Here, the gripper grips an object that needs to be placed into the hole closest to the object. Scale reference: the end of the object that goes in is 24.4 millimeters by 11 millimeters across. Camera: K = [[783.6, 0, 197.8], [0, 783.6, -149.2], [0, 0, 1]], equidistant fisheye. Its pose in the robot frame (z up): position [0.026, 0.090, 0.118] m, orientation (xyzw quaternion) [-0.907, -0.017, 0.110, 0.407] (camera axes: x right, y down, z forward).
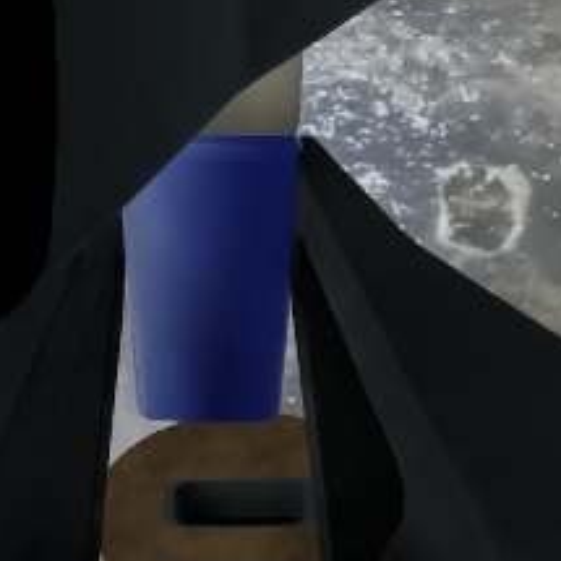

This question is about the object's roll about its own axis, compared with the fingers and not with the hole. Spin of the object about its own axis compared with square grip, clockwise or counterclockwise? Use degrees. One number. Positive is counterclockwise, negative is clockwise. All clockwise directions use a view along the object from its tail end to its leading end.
-2
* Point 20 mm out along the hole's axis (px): (234, 436)
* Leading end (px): (208, 405)

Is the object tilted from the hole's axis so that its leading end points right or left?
Left

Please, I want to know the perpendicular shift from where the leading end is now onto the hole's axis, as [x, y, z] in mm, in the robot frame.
[4.1, 0.0, 0.0]
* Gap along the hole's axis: 2.8 cm
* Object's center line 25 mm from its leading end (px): (210, 309)
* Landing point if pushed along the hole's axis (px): (218, 500)

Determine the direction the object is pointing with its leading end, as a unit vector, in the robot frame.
[-0.11, -0.51, -0.85]

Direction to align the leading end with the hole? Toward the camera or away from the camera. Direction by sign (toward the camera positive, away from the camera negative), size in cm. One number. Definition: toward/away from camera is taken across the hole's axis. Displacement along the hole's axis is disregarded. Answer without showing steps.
0.1

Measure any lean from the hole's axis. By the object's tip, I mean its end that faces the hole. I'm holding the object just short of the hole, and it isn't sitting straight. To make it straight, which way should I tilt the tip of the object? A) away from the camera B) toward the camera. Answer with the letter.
B

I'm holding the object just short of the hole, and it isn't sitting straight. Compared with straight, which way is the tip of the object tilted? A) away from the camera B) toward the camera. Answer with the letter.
A

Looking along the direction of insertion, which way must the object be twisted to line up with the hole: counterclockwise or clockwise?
clockwise

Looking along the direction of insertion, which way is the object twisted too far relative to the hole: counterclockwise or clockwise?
counterclockwise
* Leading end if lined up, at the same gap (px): (231, 407)
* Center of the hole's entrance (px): (239, 502)
